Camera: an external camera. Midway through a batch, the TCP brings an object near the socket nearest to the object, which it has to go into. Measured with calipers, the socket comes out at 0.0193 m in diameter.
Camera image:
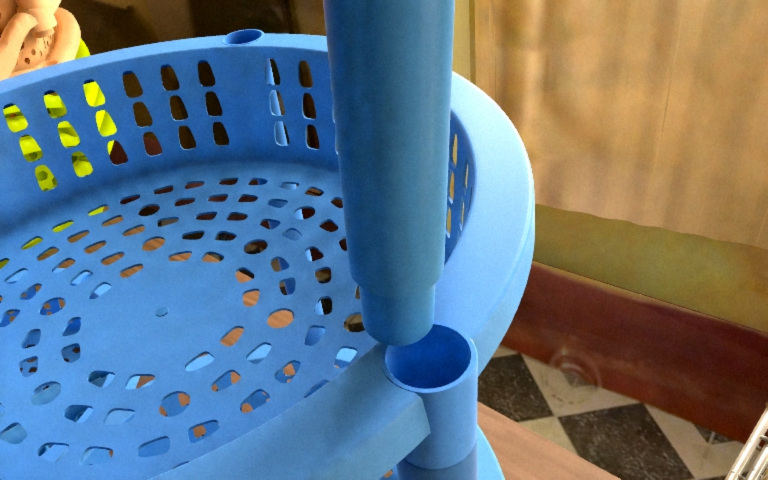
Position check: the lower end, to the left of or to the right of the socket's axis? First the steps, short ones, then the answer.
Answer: Lower end at (398, 319), socket at (427, 354)
Gap along the axis ≈ 3.2 mm
Pushed straight in, it lands at (399, 328)
Its miss has a component of 25.7 px to the left
Scale that way ≈ 4.2 px/mm
Offset = 25.7 / 4.2 = 6.1 mm
Answer: Left

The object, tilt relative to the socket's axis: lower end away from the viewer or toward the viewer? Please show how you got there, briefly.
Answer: Lower end at (398, 319)
50 mm back along its center line: (392, 142)
If it were straight, that would be at (375, 135)
The difference has a component of 8.1 px toward the viewer
At about 2.51 px/mm, that's 8.1 / 2.51 = 3.2 mm
Its tail end leans asin(3.2 / 50) = 4° that way, so its lower end points away from the viewer
Answer: Away

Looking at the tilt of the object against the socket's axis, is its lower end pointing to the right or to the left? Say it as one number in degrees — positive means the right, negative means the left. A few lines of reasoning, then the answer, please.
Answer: Lower end at (398, 319)
50 mm back along its center line: (392, 142)
If it were straight, that would be at (375, 135)
The difference has a component of 16.4 px to the right
At about 5.2 px/mm, that's 16.4 / 5.2 = 3.2 mm
Its tail end leans asin(3.2 / 50) = 4° that way, so its lower end points to the left
Answer: -4

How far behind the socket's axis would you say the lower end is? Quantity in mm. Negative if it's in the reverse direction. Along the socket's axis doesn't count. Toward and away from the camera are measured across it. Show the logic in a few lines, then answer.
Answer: Lower end at (398, 319), socket at (427, 354)
Gap along the axis ≈ 3.2 mm
Pushed straight in, it lands at (399, 328)
Its miss has a component of 28.5 px away from the viewer
Scale that way ≈ 3.08 px/mm
Offset = 28.5 / 3.08 = 9.3 mm
Answer: 9.3

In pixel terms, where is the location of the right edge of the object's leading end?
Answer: (433, 317)

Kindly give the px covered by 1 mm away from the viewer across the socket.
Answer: 3.2

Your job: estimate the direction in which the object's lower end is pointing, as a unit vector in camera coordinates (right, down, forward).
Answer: [0.03, 0.75, 0.66]

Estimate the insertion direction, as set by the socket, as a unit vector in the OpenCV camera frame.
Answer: [0.10, 0.79, 0.61]
